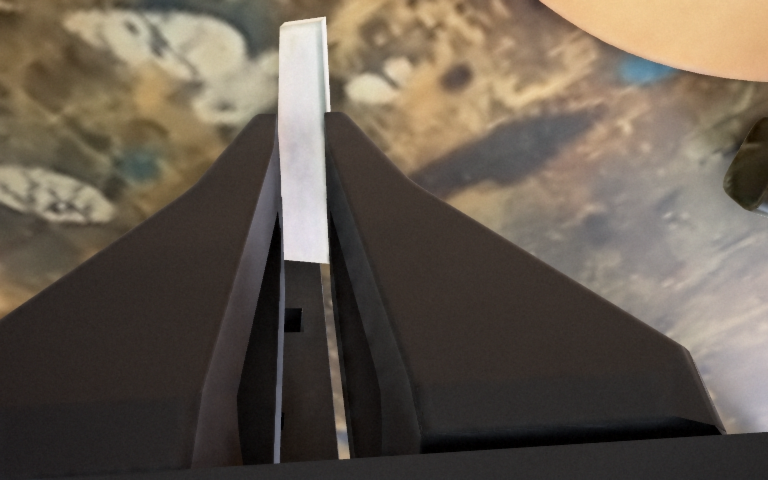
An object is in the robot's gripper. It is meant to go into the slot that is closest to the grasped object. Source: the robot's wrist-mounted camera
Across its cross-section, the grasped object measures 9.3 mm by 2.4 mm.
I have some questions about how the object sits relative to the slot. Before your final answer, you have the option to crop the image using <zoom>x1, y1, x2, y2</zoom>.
<zoom>90, 60, 430, 400</zoom>
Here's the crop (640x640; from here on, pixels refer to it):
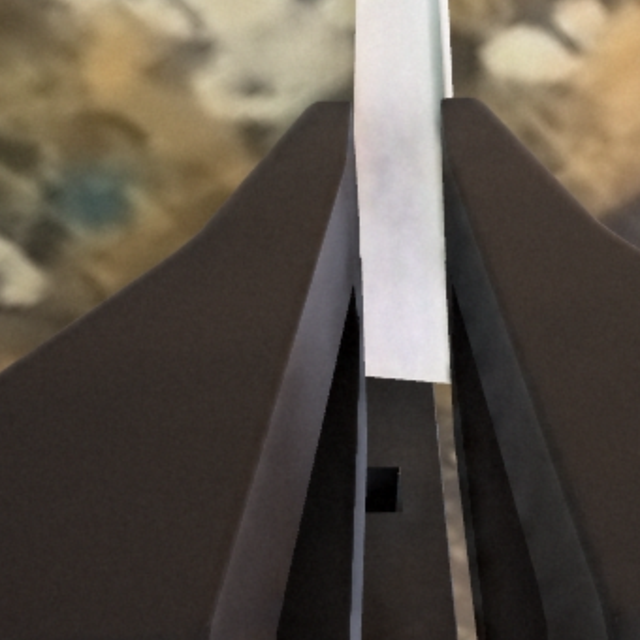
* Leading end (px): (407, 373)
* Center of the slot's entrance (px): (331, 490)
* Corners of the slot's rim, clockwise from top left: (260, 468), (399, 467), (402, 512), (260, 514)
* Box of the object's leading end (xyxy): [349, 359, 466, 388]
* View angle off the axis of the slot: 41.8°
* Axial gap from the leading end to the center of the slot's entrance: 15.1 mm
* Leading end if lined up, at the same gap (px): (336, 367)
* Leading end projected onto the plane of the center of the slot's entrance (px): (397, 495)

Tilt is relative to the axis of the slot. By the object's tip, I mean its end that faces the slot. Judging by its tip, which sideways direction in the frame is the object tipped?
Right

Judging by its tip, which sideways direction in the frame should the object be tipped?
Left

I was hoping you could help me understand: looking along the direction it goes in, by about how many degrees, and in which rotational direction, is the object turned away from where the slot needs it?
18.8° clockwise

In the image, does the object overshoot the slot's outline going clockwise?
Yes.

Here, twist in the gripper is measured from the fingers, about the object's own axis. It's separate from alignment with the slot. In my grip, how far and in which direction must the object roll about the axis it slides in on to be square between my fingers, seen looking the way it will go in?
16.3° counterclockwise

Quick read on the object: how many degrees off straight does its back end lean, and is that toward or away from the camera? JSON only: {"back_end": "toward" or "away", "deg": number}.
{"back_end": "away", "deg": 12.8}
